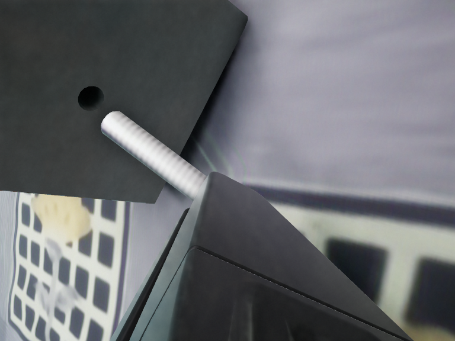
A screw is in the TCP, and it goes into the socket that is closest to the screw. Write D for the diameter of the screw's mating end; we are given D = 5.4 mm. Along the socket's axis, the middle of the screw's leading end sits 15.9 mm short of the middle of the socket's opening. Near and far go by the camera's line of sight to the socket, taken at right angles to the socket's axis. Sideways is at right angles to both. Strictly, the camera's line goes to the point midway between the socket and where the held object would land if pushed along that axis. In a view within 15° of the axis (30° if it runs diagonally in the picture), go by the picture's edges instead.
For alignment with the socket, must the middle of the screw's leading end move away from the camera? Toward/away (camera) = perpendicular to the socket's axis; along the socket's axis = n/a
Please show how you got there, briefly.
Leading end at (108, 120), socket at (91, 98)
Gap along the axis ≈ 15.9 mm
Pushed straight in, it lands at (76, 90)
Its miss has a component of 16.0 px toward the camera
Scale that way ≈ 4.14 px/mm
Offset = 16.0 / 4.14 = 3.9 mm
Final answer: yes
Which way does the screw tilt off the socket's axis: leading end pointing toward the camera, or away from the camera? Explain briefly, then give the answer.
If it were straight, the screw would be seen about 35° from end-on
It's seen about 68° from end-on
Its rear end leans 68 - 35 = 33° away from the camera, so its leading end points toward the camera
Final answer: toward
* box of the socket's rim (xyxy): [78, 86, 103, 111]
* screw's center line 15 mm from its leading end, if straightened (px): (146, 156)
